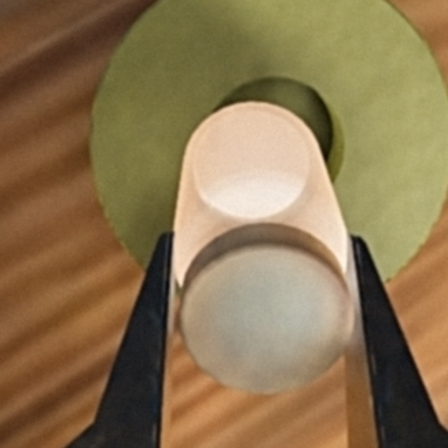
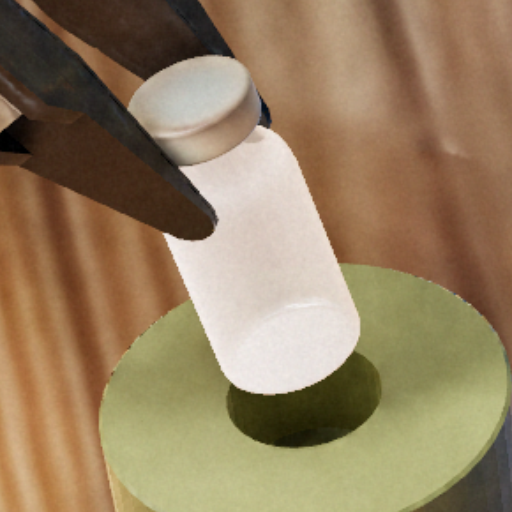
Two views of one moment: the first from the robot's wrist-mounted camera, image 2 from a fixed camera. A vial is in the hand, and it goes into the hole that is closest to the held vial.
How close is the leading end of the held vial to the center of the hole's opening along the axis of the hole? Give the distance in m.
0.006 m
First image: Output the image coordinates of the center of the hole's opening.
(274, 147)
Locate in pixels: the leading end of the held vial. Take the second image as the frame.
(293, 350)
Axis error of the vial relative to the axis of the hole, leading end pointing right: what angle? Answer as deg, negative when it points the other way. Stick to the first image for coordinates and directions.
-1
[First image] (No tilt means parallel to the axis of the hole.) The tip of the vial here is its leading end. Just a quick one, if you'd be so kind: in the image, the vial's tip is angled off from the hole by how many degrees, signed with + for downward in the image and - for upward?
-11°
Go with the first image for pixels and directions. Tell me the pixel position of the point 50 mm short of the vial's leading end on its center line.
(266, 317)
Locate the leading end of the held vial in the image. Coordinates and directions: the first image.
(252, 165)
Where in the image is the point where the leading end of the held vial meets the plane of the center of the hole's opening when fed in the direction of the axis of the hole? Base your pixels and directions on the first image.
(252, 160)
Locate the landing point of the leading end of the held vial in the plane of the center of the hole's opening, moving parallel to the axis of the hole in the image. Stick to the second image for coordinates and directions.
(297, 376)
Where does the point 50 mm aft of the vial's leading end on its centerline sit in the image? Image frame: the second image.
(191, 102)
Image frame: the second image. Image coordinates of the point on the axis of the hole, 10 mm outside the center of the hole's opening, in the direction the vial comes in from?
(296, 346)
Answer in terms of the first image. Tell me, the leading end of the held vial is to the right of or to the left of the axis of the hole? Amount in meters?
left, 0.004 m
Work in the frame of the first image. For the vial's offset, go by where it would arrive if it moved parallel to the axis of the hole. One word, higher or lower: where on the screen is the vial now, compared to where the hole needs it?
lower
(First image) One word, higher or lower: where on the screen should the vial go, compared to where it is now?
higher
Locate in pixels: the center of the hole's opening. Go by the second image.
(304, 394)
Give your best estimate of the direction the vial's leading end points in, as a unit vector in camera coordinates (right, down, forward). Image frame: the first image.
[-0.09, -0.35, 0.93]
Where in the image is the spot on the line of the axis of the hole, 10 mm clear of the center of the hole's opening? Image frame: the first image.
(276, 155)
